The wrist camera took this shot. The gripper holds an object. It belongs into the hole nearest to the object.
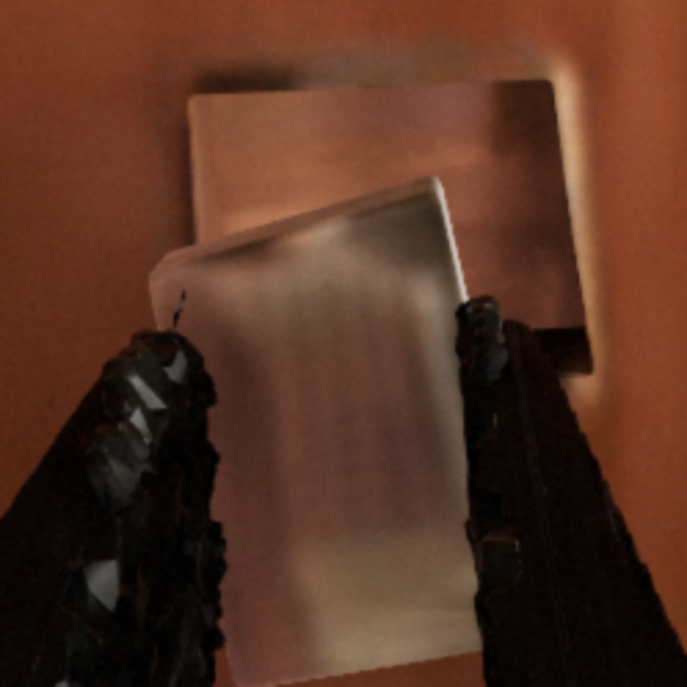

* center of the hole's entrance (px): [378, 239]
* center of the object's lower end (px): [341, 420]
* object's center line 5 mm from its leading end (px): [335, 446]
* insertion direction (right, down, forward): [0.07, -0.34, 0.94]
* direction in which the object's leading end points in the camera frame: [0.04, -0.13, 0.99]
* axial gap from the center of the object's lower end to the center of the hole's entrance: 28.5 mm
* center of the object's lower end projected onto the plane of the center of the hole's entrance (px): [376, 246]
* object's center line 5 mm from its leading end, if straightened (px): [333, 460]
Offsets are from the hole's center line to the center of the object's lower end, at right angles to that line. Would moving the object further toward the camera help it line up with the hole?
Yes
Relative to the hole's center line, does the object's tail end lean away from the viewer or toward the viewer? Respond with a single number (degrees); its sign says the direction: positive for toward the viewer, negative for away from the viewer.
12
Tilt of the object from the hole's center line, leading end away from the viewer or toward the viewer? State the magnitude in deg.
away, 12°
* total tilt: 12°
